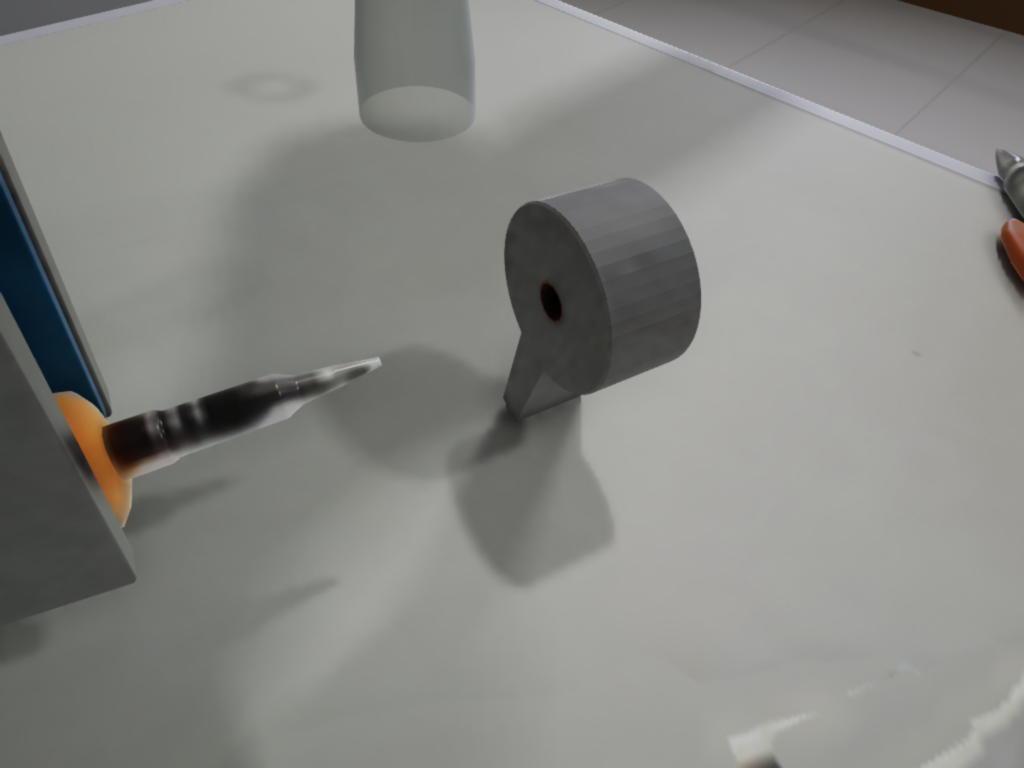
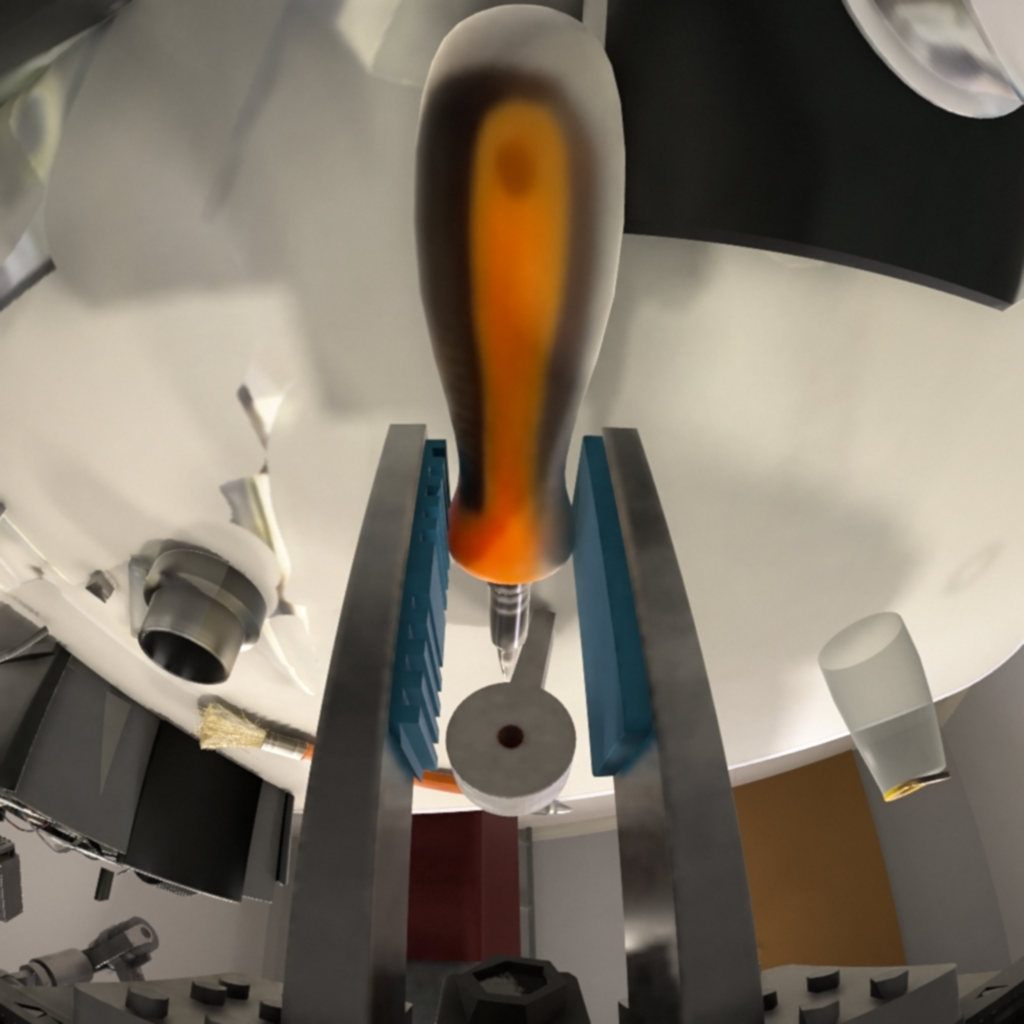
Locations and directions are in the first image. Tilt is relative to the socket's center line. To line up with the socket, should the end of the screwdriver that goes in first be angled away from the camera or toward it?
away
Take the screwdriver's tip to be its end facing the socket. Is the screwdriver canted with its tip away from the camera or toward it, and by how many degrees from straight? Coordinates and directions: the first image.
Tip toward the camera, 3°
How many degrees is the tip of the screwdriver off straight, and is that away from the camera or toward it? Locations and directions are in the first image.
3°, toward the camera
